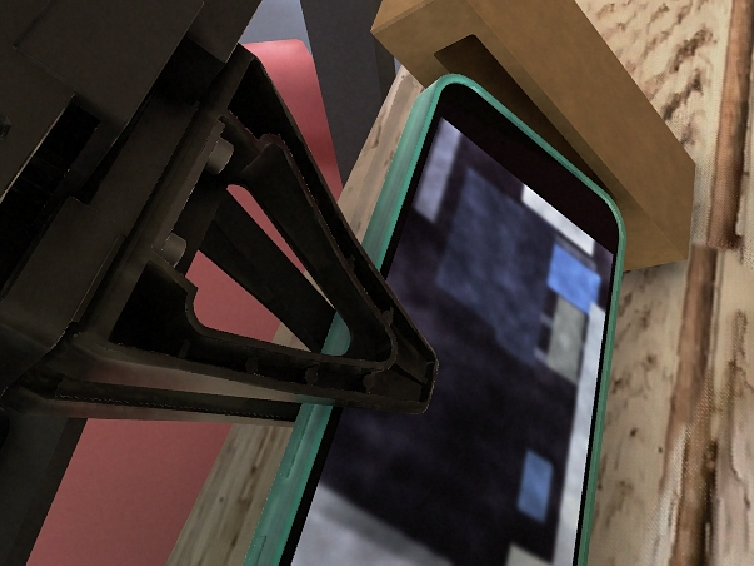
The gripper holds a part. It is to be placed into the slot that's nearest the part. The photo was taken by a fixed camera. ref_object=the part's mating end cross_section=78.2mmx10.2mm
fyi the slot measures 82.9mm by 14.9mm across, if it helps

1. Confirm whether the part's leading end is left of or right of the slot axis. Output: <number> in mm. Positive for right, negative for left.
-0.7
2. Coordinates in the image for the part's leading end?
(531, 146)
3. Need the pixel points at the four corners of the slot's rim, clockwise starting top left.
(431, 54), (473, 33), (626, 209), (585, 219)
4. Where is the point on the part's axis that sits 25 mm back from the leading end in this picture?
(517, 208)
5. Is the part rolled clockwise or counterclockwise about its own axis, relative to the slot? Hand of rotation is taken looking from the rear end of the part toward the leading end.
Counterclockwise
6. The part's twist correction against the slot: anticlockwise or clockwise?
The twist correction is clockwise.
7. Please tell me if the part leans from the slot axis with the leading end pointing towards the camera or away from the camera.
Away
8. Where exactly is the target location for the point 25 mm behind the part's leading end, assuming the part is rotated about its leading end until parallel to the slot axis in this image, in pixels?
(516, 213)
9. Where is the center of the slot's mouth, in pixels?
(536, 137)
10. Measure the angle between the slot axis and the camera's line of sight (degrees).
49
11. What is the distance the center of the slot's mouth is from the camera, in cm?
23.3 cm
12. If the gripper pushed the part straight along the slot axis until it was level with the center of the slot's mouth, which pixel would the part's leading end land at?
(533, 136)
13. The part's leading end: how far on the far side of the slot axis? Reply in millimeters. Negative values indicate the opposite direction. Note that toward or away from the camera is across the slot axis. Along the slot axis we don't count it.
-0.4
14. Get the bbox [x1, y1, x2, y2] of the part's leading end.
[441, 70, 616, 211]
